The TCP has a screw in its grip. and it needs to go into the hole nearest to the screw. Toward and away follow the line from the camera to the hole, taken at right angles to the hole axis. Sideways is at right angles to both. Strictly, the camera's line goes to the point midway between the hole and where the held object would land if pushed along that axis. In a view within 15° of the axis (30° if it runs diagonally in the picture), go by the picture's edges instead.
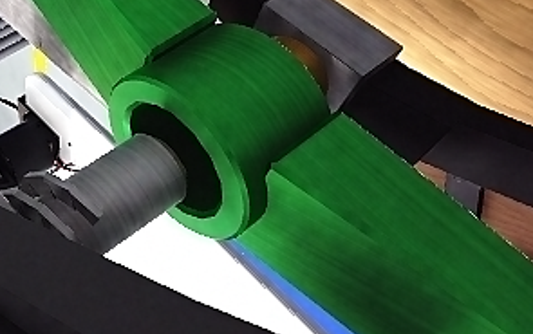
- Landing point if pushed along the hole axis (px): [176, 154]
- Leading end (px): [164, 162]
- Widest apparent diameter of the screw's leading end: 81 px
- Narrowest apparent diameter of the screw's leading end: 36 px
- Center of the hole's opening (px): [169, 159]
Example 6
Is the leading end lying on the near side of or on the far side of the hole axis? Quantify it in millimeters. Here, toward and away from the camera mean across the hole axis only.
Near side, 2.9 mm
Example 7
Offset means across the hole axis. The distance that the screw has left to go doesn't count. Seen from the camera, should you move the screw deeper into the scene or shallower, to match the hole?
Deeper
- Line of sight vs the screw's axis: 63°
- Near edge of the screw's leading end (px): [180, 151]
